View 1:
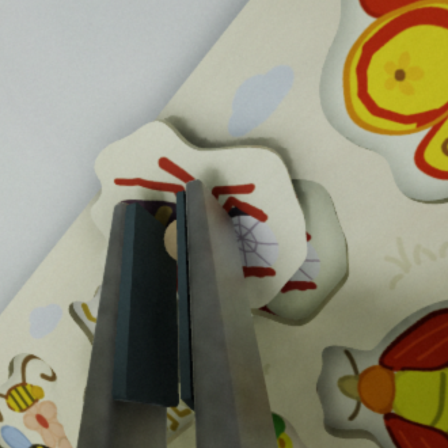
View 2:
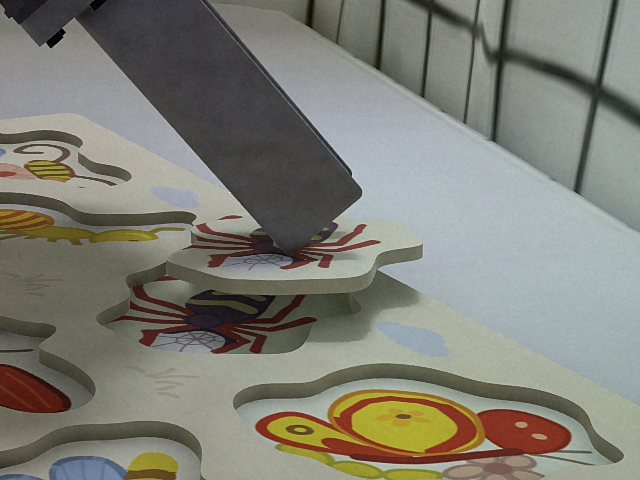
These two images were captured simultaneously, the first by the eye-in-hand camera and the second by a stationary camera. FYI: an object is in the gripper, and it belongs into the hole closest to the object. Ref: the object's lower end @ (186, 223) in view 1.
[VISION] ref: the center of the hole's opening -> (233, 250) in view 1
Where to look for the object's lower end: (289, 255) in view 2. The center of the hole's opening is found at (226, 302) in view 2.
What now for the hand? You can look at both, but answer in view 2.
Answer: Tilt the object's tail end 3° right and 3° toward the camera, pivoting on its leading end. Shift the object 14.5 mm left and 9.5 mm toward the camera. Then push it straight in.
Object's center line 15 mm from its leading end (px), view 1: (172, 246)
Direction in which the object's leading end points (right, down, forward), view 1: [0.35, -0.31, 0.89]
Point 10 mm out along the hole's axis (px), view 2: (227, 262)
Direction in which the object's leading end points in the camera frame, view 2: [0.00, 0.97, 0.26]
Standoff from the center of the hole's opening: 8.9 mm
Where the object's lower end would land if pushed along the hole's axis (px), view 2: (287, 290)
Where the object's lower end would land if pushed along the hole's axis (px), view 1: (192, 214)

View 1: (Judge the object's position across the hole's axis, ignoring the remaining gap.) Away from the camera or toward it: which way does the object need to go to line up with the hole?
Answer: away

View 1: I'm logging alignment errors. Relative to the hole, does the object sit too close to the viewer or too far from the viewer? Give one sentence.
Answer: It sits too close to the viewer.
